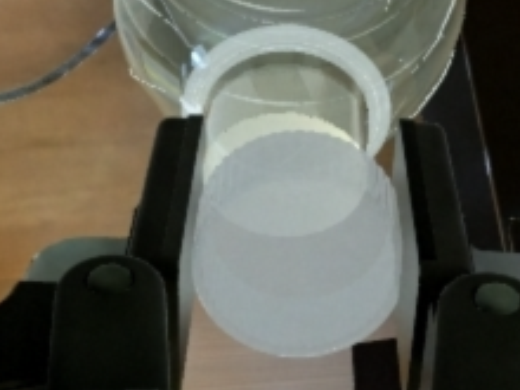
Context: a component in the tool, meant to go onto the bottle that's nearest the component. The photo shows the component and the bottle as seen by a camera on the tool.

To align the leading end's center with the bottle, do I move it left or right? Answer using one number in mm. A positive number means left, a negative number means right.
+2.1

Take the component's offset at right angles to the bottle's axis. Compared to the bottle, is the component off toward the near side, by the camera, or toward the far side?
Toward the far side, 4.2 mm.

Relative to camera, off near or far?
Far

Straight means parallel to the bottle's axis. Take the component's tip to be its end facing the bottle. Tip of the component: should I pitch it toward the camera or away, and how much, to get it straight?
Toward, 15.4°

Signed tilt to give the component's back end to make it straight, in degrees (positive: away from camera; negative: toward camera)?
+15.4°

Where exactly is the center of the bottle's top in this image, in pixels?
[284, 177]

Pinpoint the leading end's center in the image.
[298, 222]

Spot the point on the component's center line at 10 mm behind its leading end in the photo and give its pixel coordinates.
[298, 258]

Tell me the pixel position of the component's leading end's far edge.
[296, 309]

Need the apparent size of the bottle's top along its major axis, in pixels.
167

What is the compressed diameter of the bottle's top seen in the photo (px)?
125

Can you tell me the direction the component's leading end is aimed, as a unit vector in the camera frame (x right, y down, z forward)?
[0.04, -0.42, 0.91]

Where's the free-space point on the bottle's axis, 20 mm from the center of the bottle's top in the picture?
[281, 280]

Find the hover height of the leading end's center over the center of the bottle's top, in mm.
4.8

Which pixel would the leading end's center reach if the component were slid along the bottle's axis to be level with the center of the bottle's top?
[298, 199]

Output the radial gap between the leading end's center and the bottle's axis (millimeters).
4.7
